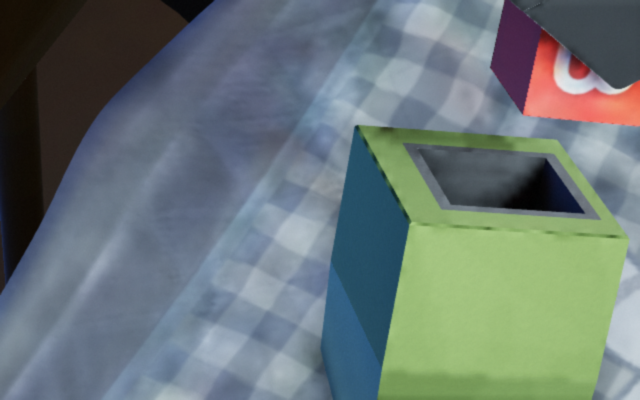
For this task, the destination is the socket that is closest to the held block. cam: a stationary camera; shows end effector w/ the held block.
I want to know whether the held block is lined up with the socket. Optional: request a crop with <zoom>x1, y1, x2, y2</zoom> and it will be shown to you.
<zoom>270, 0, 640, 370</zoom>
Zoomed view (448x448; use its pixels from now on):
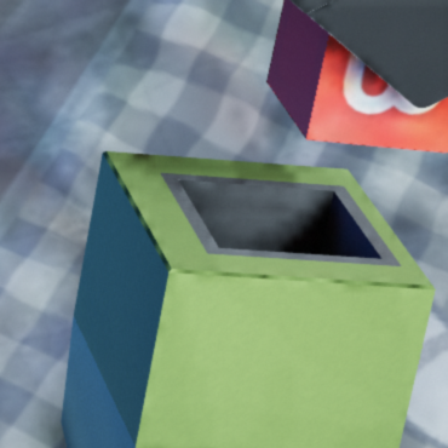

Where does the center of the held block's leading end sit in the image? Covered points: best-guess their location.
(359, 117)

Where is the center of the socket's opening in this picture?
(278, 218)

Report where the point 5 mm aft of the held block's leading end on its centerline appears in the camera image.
(364, 93)

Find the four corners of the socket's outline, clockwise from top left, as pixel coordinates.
(178, 179), (333, 191), (382, 258), (219, 247)

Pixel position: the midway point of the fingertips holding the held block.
(412, 63)

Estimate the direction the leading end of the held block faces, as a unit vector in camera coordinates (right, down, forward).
[-0.17, 0.91, 0.38]

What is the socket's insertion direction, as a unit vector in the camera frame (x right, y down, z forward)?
[-0.16, 0.91, 0.38]

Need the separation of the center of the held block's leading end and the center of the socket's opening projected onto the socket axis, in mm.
21.4

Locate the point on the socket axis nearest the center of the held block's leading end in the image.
(299, 116)

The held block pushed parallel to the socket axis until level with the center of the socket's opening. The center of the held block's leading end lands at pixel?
(337, 218)

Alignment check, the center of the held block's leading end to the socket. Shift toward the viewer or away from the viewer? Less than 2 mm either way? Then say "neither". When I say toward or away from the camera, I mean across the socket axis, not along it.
toward
